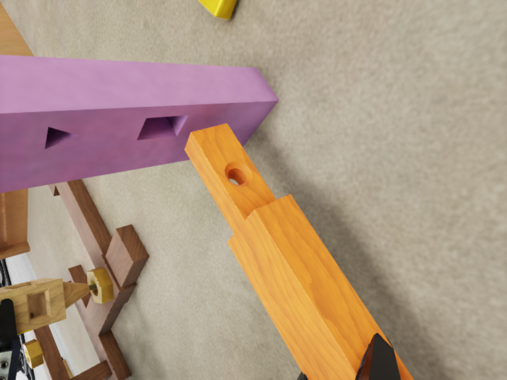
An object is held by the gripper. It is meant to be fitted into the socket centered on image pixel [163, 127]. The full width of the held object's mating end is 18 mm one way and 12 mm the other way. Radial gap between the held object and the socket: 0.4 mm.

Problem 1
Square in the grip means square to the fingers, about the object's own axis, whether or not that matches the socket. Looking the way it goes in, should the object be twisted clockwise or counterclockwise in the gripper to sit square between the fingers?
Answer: It should be twisted clockwise in the gripper.
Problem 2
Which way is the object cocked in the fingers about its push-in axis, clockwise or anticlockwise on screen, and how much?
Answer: anticlockwise, 10.8°
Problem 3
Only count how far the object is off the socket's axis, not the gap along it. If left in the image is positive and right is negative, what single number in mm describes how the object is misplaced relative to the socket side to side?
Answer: -13.3 mm
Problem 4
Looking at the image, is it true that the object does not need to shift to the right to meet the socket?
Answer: Yes
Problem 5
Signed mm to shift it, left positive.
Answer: 13.3 mm
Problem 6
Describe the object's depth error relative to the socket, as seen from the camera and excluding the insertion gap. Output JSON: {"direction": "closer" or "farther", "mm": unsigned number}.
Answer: {"direction": "farther", "mm": 10.4}
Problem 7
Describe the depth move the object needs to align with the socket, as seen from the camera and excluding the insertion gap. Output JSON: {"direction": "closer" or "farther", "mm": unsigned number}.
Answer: {"direction": "closer", "mm": 10.4}
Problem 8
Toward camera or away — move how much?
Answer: 10.4 mm toward the camera.
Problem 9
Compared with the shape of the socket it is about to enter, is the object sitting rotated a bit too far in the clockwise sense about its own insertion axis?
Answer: No
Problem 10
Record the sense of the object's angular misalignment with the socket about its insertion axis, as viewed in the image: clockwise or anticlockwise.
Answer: anticlockwise
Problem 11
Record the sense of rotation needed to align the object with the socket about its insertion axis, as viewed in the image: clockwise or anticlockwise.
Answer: clockwise
